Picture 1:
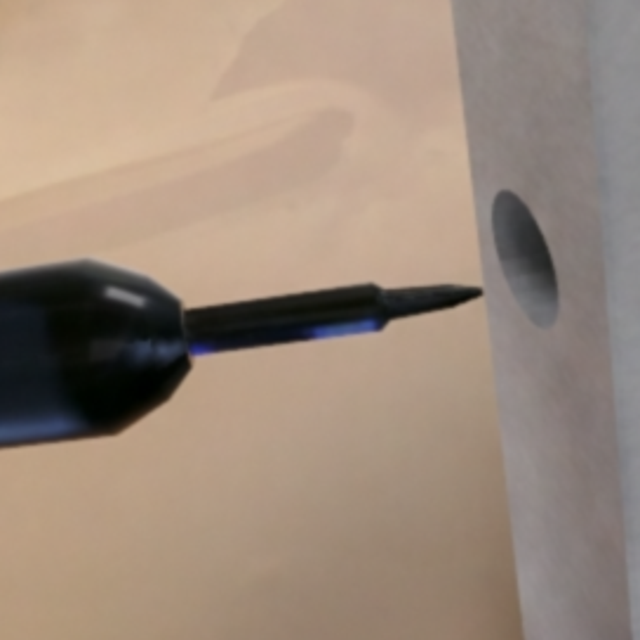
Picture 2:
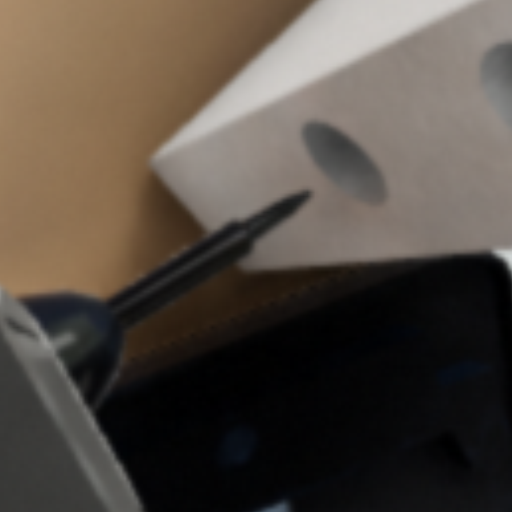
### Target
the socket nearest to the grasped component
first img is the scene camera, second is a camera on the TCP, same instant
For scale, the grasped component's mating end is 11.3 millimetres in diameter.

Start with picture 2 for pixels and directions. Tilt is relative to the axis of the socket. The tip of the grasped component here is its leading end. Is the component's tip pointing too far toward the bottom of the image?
Yes
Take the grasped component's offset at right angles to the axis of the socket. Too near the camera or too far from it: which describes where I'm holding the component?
Too far from it.
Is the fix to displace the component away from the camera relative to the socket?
No
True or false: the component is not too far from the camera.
False
